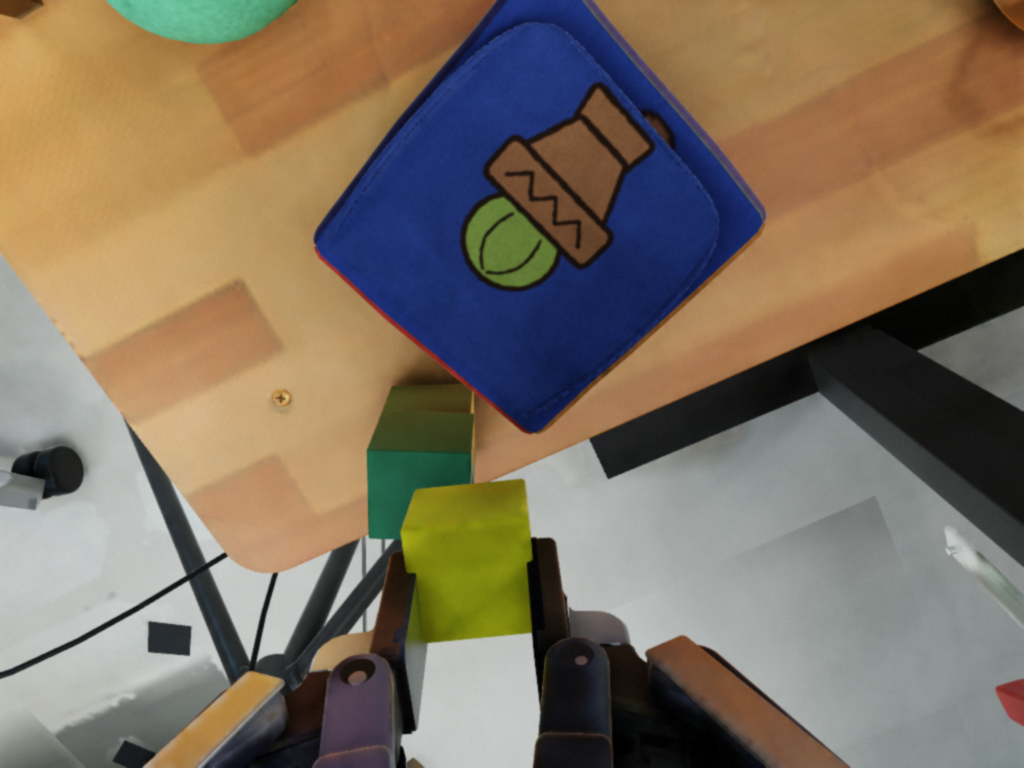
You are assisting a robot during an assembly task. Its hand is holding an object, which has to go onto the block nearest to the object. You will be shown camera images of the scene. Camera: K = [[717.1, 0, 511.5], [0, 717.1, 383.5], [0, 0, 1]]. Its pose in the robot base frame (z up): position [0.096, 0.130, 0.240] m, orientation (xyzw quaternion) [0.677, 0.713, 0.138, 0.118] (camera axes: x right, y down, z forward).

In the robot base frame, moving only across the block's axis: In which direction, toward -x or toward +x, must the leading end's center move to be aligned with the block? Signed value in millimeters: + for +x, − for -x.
-1
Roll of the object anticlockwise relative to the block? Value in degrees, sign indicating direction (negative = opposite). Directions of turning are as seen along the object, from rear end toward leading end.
+8
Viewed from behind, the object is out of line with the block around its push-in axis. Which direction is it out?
Counterclockwise
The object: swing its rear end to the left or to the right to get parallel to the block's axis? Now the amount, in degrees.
1 deg right
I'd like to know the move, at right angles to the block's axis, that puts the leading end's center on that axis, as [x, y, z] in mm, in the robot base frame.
[-0.6, -16.9, 0.0]
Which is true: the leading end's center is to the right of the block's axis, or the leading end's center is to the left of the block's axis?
right
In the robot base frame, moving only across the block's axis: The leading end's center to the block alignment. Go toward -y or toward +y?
-y
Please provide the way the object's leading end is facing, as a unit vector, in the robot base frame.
[0.15, 0.01, -0.99]
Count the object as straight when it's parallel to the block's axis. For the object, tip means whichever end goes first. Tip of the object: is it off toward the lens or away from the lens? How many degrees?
Away from the lens, 9°
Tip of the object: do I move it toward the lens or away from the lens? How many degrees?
Toward the lens, 9°
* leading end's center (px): [475, 534]
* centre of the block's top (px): [418, 497]
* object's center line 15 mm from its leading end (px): [474, 559]
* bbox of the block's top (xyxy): [365, 449, 472, 543]
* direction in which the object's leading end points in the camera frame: [-0.02, -0.21, 0.98]
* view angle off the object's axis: 24 deg
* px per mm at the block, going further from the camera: 3.1
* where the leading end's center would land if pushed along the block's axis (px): [477, 501]
